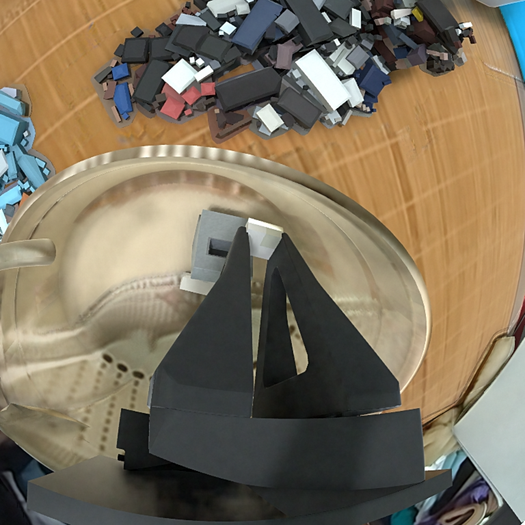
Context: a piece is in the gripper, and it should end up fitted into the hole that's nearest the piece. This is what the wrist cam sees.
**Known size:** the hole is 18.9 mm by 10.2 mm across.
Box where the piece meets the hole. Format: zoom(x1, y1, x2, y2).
zoom(160, 190, 310, 340)
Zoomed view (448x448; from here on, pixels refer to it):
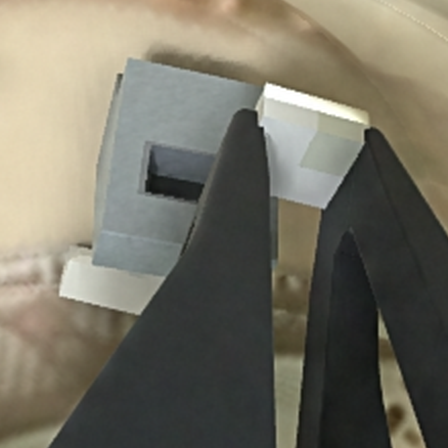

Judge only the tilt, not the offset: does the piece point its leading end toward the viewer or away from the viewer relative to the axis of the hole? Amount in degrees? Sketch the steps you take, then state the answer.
If it were straight, the piece would be seen about 38° from end-on
It's seen about 43° from end-on
Its rear end leans 43 - 38 = 5° away from the viewer, so its leading end points toward the viewer
Answer: 5° toward

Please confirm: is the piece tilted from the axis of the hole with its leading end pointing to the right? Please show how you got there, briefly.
Leading end at (282, 181)
10 mm back along its center line: (304, 138)
If it were straight, that would be at (305, 143)
The difference has a component of 3.0 px to the left
At about 7.21 px/mm, that's 3.0 / 7.21 = 0.4 mm
Its rear end leans asin(0.4 / 10) = 2° that way, so its leading end points to the right
Answer: yes

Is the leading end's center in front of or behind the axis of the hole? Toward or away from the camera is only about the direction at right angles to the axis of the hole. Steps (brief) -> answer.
Leading end at (282, 181), hole at (200, 177)
Gap along the axis ≈ 21.9 mm
Pushed straight in, it lands at (240, 250)
Its miss has a component of 45.6 px toward the viewer
Scale that way ≈ 4.78 px/mm
Offset = 45.6 / 4.78 = 9.5 mm
Answer: in front

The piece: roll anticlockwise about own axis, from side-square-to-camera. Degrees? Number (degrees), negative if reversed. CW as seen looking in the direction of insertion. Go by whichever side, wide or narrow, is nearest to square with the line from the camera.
18

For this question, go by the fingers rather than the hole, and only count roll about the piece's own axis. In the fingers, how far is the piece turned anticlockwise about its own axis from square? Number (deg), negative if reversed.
-1

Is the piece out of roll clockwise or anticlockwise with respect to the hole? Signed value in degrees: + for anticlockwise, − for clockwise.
-4

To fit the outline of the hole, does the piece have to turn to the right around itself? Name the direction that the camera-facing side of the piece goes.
yes

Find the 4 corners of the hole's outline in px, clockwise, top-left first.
(150, 144), (252, 164), (250, 211), (144, 192)

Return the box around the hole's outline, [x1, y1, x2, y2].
[144, 144, 252, 211]

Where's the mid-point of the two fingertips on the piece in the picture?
(296, 145)

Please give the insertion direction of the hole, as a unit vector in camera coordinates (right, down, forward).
[-0.35, 0.50, 0.80]

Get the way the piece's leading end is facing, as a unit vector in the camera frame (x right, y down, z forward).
[-0.34, 0.57, 0.75]

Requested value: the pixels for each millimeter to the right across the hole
5.7

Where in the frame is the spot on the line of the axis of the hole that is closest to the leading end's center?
(235, 102)

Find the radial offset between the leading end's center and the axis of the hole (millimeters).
15.3
